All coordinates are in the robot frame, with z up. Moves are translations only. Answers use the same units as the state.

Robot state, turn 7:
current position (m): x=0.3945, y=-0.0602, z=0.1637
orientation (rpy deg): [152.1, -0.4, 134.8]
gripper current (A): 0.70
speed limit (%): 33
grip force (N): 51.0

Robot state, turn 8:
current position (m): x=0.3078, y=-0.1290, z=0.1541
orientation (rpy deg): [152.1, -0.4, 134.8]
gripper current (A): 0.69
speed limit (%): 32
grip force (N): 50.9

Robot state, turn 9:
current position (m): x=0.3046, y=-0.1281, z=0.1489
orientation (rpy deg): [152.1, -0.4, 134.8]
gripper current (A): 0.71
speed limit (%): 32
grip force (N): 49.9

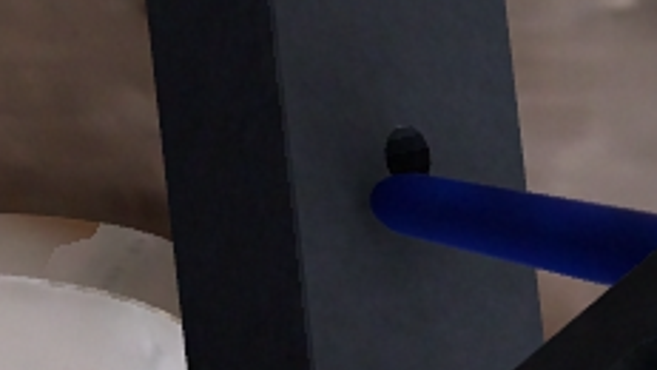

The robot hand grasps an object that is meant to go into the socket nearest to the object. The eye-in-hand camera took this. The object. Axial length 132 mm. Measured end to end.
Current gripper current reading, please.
0.71 A
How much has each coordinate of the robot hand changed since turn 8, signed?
x=-0.0032, y=0.0009, z=-0.0052
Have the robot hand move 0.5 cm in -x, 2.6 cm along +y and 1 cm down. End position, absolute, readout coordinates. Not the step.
x=0.2996, y=-0.1021, z=0.1389
